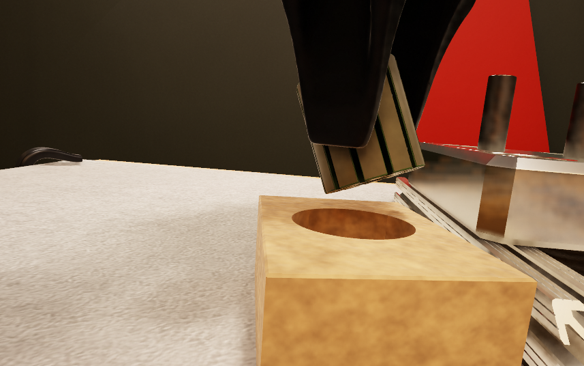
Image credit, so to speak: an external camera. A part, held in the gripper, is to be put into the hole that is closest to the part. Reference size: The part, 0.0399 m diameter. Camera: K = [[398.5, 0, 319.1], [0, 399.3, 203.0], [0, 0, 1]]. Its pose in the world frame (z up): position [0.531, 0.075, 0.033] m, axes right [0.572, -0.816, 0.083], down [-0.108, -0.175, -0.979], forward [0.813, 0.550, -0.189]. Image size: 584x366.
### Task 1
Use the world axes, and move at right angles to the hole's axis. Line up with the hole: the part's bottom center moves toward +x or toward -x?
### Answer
-x
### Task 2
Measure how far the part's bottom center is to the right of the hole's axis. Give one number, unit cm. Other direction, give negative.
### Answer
0.63
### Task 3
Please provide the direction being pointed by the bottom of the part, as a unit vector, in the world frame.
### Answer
[0.04, -0.39, -0.92]
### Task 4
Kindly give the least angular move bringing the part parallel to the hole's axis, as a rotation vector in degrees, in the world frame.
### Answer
[23, 2, 0]
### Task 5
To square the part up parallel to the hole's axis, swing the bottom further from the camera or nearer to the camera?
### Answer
further
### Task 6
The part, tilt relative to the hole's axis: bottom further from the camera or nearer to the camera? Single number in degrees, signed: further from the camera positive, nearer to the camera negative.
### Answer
-9.3
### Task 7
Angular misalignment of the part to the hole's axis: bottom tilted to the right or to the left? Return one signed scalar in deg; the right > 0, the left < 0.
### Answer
21.5
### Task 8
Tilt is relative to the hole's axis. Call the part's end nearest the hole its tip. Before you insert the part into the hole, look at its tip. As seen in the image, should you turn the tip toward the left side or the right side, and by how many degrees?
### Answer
The left side, 21.5 degrees
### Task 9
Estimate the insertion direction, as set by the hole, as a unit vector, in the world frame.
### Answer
[0.00, 0.00, -1.00]
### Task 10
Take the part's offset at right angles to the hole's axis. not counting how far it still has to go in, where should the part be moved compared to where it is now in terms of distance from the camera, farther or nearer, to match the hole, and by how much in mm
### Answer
nearer, 14.6 mm
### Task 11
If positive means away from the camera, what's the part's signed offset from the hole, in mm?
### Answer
+14.6 mm
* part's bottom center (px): (374, 180)
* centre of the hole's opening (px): (353, 221)
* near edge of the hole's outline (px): (349, 237)
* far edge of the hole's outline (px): (355, 209)
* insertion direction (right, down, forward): [-0.08, 0.98, 0.19]
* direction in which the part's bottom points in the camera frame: [0.27, 0.96, -0.01]
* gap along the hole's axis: 1.40 cm
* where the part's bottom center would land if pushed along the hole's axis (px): (370, 215)
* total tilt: 23.4°
